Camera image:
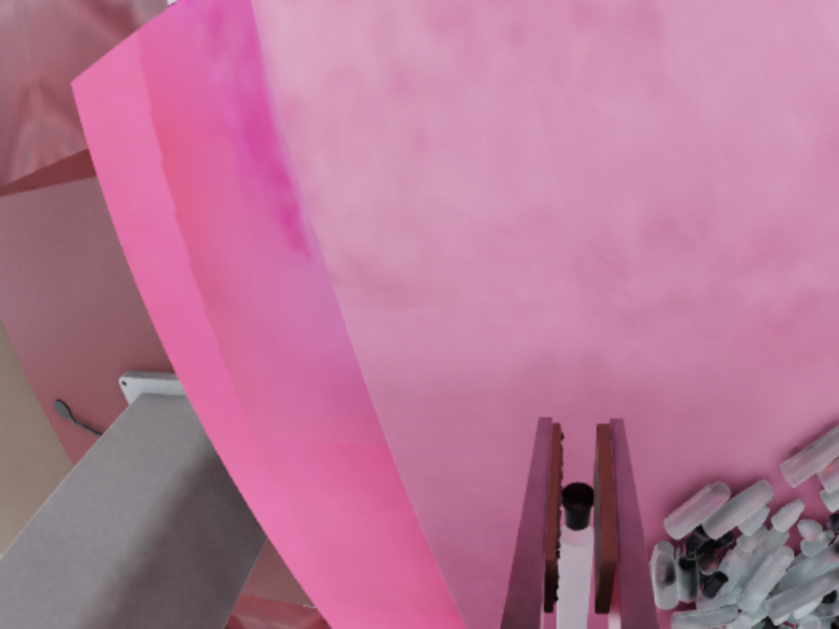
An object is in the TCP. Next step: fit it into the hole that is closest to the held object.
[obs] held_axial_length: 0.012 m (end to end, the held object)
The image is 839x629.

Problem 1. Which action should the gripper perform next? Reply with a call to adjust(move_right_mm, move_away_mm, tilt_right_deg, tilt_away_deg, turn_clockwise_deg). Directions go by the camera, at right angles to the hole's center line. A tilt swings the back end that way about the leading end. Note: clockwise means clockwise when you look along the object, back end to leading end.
adjust(0.0, -2.5, 0, 3, 0)
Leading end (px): (577,520)
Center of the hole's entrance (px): (576,534)
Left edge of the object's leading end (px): (563,520)
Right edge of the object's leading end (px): (590,521)
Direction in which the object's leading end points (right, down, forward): [0.03, 0.91, 0.42]
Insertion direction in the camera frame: [0.02, 0.93, 0.37]
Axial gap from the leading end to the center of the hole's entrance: 2.7 mm
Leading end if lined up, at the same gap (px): (576,527)
